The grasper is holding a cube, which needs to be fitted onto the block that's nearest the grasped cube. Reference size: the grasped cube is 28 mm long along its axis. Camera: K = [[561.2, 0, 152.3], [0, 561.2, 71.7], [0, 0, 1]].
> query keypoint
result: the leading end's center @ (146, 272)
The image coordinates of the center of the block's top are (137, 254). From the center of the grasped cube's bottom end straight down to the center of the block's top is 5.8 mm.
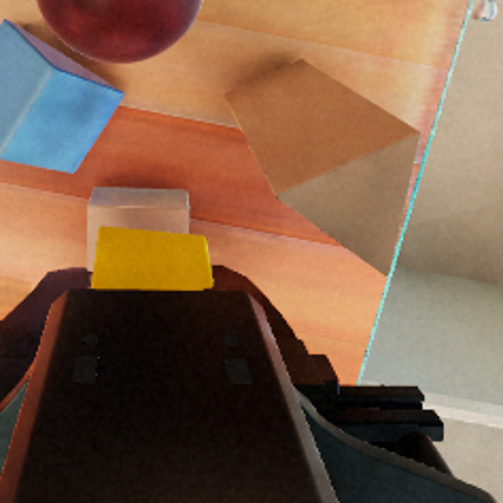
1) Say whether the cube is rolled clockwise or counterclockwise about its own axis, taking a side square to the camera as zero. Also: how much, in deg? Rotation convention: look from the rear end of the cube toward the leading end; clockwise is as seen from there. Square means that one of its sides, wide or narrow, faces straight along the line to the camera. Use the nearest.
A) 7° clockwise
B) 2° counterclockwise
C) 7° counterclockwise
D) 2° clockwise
A
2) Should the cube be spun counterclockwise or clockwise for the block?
Counterclockwise
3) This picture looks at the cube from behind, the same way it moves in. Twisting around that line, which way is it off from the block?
Clockwise.
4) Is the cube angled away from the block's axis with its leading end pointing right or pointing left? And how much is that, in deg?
Left, 2°
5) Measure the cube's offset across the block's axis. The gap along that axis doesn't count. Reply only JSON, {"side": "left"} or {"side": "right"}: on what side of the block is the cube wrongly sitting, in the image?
{"side": "right"}
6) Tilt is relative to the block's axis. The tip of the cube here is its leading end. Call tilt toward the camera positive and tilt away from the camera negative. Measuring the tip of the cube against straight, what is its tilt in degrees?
+11°
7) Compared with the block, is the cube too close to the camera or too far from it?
Too far
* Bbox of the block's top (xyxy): [85, 205, 190, 303]
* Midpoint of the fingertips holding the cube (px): (146, 298)
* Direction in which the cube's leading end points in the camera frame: [-0.01, -0.36, 0.93]
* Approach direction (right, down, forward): [0.01, -0.18, 0.98]
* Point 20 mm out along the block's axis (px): (133, 295)
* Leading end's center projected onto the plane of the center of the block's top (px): (146, 261)
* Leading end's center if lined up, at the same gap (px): (136, 265)
